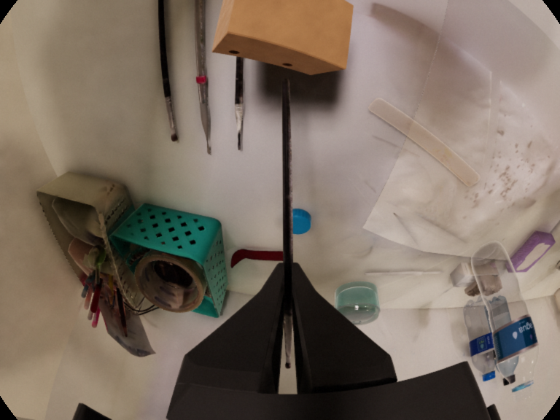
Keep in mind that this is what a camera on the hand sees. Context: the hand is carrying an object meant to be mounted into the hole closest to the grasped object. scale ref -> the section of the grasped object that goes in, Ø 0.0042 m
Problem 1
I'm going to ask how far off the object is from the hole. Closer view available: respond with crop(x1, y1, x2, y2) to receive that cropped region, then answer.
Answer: crop(230, 30, 330, 130)
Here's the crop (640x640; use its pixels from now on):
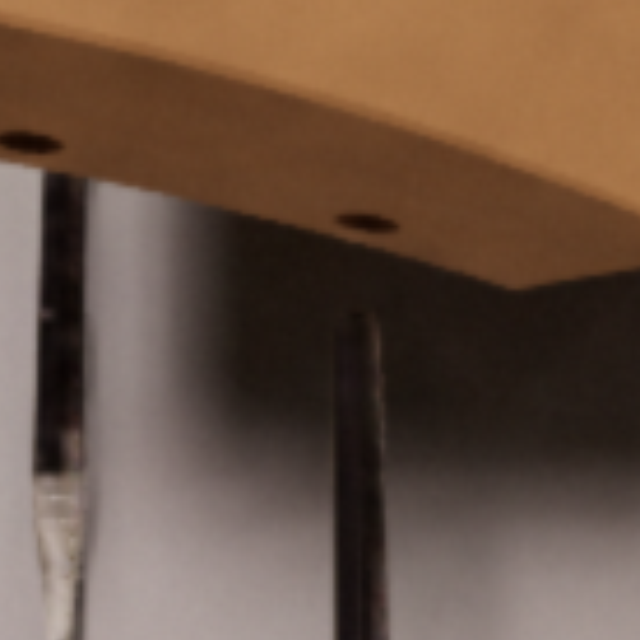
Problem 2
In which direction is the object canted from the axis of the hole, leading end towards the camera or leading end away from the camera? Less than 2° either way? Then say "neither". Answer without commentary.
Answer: Away
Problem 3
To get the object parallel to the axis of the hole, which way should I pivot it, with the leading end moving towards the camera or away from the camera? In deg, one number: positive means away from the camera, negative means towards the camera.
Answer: -14.2
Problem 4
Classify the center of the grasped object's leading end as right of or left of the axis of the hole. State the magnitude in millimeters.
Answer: 0.2 mm right
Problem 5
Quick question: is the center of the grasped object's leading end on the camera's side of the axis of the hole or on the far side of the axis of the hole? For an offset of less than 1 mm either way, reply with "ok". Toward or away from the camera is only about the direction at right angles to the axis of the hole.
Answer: Far side
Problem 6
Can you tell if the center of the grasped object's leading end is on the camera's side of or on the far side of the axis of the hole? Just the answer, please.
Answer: Far side
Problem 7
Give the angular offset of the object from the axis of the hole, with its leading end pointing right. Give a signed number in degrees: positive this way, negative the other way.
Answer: -8.6
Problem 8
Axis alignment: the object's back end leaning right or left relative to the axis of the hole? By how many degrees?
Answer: 8.6° right
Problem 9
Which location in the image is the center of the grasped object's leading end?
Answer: (355, 312)
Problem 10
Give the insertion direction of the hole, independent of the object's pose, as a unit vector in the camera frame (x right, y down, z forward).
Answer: [0.14, -0.93, -0.34]
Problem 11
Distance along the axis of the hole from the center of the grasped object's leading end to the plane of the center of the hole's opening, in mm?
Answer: 7.3 mm
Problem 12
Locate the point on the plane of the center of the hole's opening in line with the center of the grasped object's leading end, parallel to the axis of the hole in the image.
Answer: (368, 230)
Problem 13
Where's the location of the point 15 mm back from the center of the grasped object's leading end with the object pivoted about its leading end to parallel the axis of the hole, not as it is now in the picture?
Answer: (328, 488)
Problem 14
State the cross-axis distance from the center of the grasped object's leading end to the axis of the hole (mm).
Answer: 2.2
